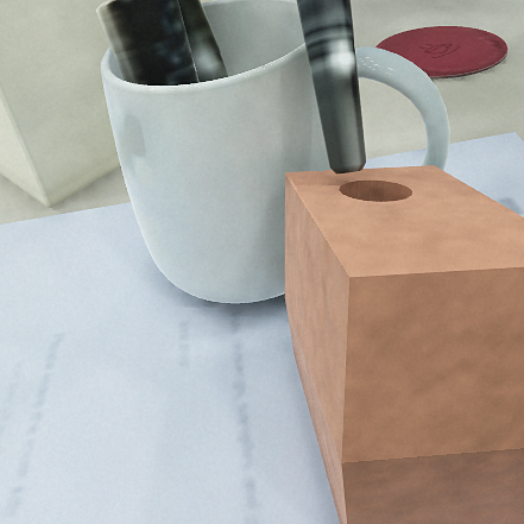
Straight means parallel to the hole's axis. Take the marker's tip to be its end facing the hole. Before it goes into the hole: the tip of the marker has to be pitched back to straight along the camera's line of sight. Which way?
Away from the lens
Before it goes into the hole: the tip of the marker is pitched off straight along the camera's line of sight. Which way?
Toward the lens
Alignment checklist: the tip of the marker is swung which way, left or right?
right
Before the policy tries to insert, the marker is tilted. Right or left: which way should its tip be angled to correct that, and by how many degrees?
Left, 11 degrees
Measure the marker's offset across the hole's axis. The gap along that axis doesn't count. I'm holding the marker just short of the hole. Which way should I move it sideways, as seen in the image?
Right.
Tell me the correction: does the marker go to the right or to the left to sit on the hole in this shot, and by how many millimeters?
To the right, 7 millimeters
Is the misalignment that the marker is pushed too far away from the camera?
Yes
